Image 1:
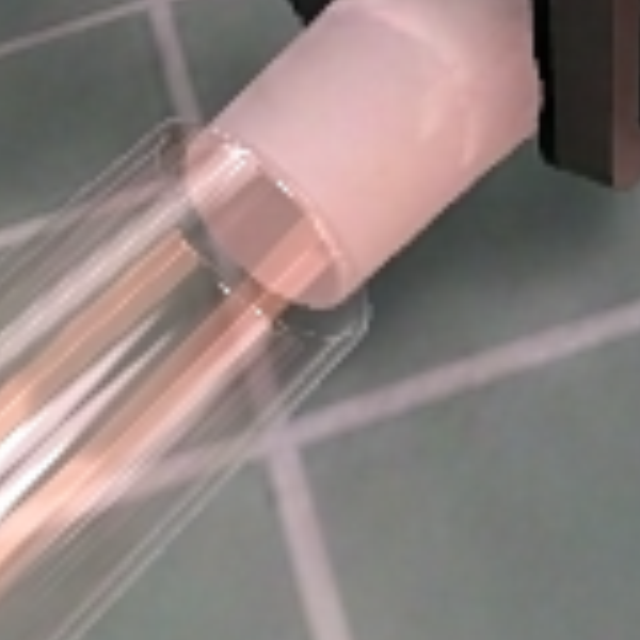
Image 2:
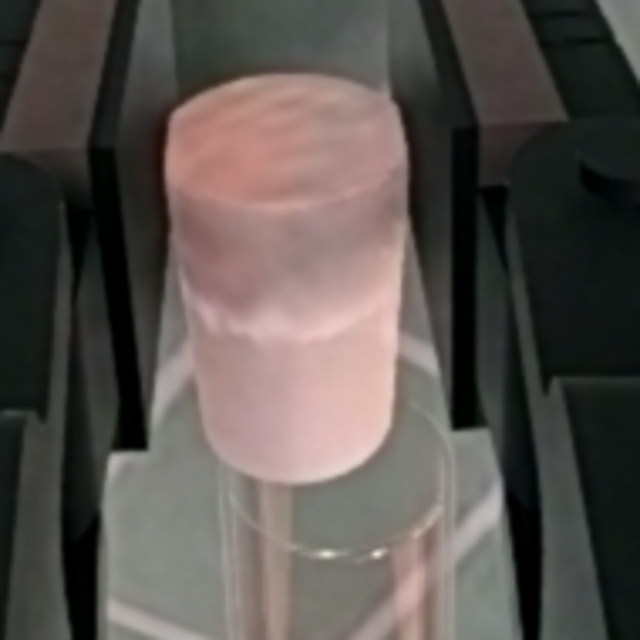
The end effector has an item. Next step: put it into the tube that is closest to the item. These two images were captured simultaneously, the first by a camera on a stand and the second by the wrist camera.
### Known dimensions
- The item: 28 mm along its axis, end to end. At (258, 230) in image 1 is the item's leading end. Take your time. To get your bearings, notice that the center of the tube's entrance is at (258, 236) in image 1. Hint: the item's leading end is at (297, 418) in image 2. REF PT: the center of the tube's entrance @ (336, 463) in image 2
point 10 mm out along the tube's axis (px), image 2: (334, 368)
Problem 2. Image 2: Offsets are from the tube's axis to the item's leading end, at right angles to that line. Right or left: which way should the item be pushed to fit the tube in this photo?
It should be pushed to the right.
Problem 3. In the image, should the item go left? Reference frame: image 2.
No
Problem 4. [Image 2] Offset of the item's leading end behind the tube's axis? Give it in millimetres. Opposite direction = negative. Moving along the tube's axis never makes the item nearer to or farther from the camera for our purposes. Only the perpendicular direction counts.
3
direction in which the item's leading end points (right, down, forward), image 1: [-0.64, 0.66, -0.40]
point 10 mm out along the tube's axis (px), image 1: (349, 149)
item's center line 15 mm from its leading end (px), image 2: (291, 272)
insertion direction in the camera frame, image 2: [0.02, 0.91, 0.41]
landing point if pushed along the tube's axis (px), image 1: (237, 250)
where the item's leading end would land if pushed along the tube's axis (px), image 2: (298, 439)
